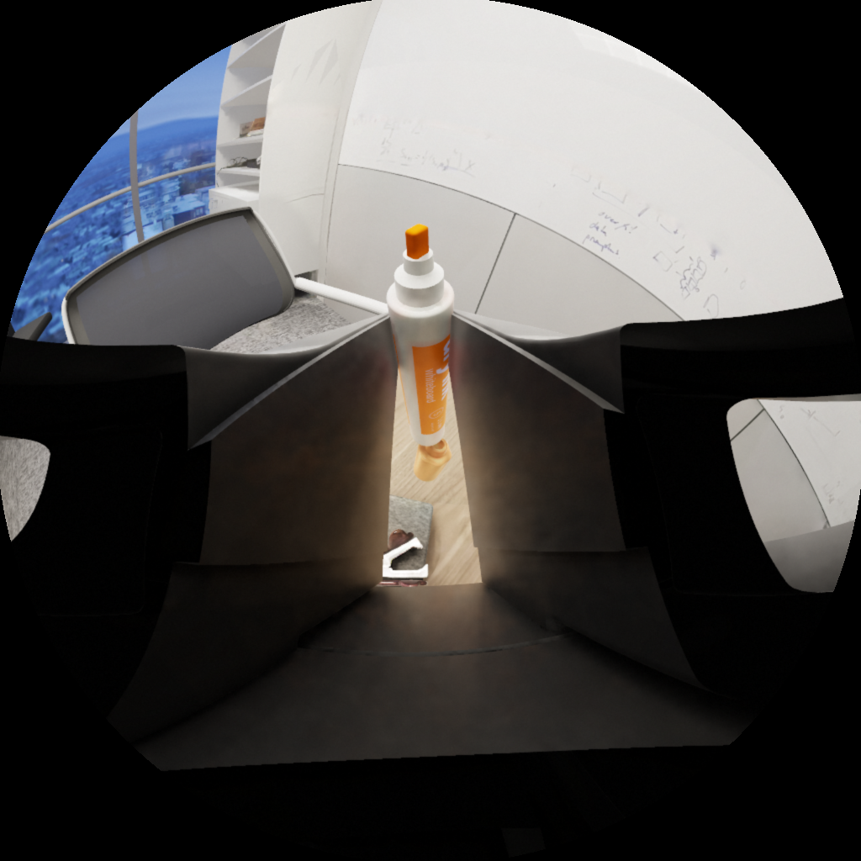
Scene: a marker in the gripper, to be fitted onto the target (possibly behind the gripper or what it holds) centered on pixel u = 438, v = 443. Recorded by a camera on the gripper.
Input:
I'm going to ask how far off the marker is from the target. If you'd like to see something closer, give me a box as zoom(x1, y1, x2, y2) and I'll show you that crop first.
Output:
zoom(370, 370, 480, 480)
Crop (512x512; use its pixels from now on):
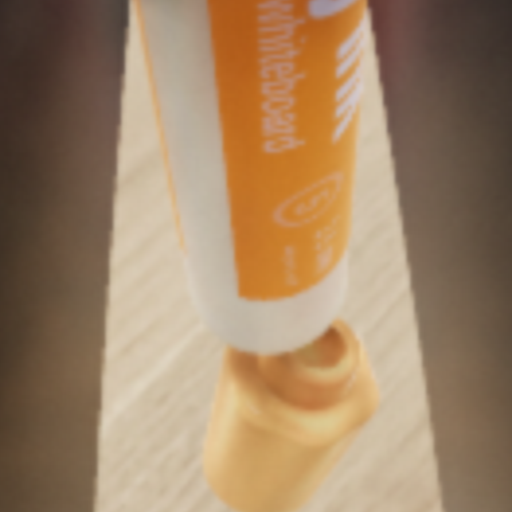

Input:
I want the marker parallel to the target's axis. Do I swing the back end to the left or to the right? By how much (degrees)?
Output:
8.3 deg right

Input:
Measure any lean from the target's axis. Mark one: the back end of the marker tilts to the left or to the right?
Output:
left

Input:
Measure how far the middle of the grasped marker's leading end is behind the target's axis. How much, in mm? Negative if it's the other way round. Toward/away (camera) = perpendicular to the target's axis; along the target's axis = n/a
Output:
0

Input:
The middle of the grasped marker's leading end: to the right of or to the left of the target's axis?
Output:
Left

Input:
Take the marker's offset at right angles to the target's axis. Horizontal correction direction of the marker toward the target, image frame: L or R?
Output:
R

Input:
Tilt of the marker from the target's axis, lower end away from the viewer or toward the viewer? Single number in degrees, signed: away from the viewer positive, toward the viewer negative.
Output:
+19.6
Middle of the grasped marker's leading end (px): (267, 281)
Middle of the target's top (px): (317, 343)
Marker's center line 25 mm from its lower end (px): (262, 181)
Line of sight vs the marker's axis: 22.5 deg
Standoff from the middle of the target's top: 6 mm
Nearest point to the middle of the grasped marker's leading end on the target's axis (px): (332, 311)
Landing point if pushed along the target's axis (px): (254, 314)
